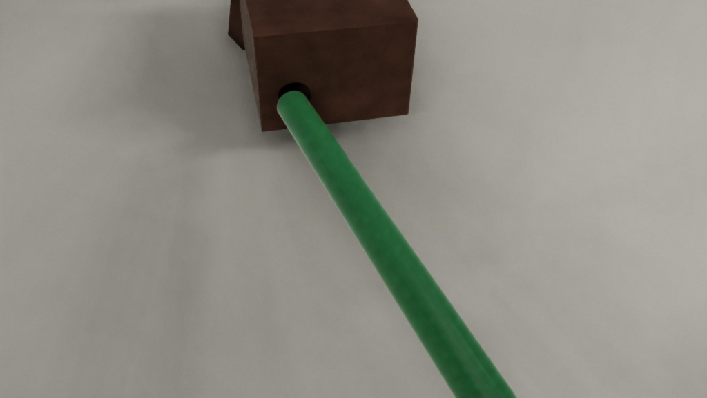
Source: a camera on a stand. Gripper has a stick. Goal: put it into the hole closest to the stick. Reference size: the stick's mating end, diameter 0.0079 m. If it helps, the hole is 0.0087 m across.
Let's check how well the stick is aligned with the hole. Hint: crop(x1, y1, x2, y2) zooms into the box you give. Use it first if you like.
crop(200, 30, 350, 180)
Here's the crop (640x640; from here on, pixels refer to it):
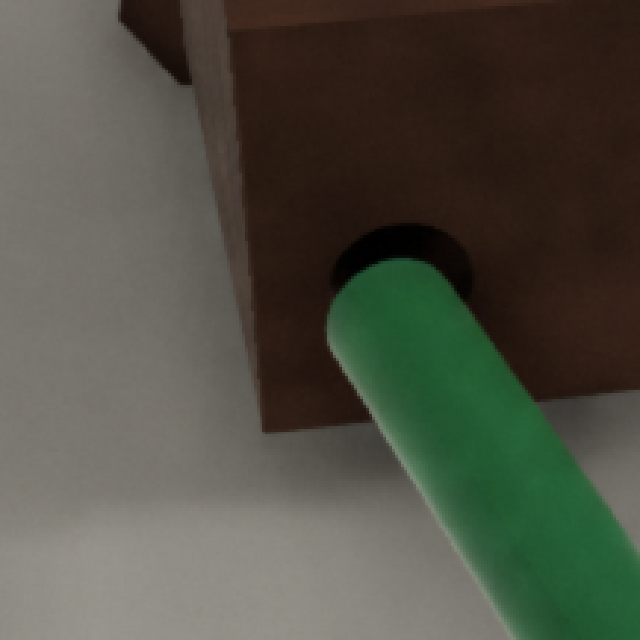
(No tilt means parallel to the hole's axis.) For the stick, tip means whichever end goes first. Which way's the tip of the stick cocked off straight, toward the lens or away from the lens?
Away
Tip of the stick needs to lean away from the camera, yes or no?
No
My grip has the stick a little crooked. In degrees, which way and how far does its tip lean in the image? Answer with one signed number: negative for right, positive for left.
11°
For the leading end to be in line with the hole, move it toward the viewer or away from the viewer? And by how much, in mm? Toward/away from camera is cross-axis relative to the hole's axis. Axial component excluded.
Away, 4 mm
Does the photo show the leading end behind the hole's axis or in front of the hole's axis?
In front
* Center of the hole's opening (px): x=401, y=283
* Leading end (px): x=392, y=319
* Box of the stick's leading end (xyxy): [326, 259, 456, 378]
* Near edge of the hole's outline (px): x=386, y=225
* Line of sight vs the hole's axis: 37 degrees
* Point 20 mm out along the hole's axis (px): x=459, y=493
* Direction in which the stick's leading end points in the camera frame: [-0.39, -0.58, 0.71]
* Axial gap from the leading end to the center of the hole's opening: 8 mm
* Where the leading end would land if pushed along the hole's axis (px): x=370, y=239
